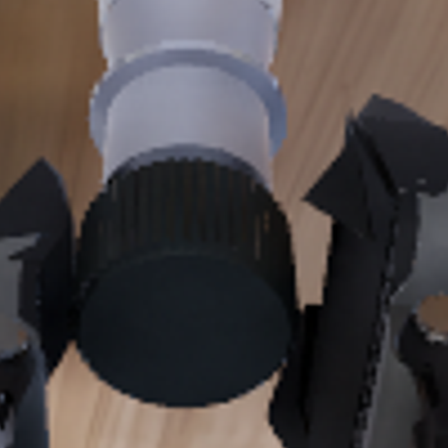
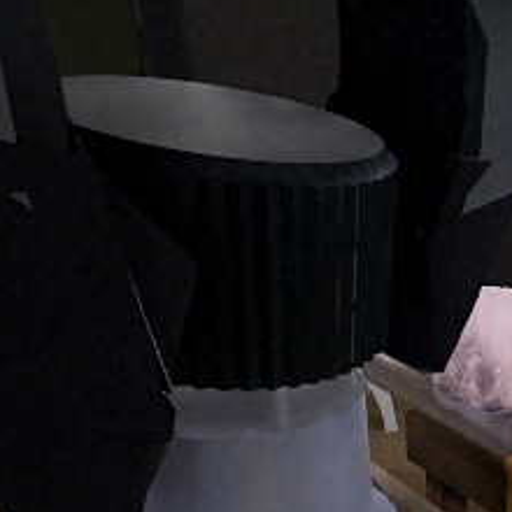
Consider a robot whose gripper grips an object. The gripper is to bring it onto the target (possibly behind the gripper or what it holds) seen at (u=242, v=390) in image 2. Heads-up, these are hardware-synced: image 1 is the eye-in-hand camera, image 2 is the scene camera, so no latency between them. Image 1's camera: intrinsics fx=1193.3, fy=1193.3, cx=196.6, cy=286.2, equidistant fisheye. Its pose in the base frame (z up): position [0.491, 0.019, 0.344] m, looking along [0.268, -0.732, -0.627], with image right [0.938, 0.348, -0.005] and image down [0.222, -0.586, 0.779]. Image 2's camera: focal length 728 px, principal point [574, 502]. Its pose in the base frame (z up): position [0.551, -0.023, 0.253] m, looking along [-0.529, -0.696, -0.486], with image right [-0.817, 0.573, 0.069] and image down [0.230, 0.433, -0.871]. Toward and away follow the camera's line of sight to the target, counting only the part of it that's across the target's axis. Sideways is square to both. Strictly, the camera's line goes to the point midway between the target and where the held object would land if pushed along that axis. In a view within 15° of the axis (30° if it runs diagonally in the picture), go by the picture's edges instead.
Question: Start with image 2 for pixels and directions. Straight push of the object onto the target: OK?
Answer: No. Tilt the object's back end 5° to the left and 9° away from the viewer, pivoting on its leading end. Then guide it straight on.
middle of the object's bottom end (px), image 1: [185, 244]
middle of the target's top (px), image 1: [186, 205]
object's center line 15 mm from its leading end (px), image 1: [184, 313]
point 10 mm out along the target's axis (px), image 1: [185, 256]
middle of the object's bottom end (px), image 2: [233, 319]
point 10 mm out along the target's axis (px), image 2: [228, 299]
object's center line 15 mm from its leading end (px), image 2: [224, 168]
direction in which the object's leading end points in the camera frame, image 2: [-0.21, 0.80, 0.56]
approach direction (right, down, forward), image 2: [-0.07, 0.87, 0.49]
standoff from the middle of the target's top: 8 mm
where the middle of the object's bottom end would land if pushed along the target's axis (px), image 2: [245, 390]
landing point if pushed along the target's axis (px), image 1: [185, 204]
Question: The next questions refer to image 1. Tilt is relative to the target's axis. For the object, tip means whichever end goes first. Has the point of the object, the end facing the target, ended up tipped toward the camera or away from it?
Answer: Away from it
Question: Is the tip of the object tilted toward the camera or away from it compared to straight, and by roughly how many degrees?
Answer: Away from the camera, 10°
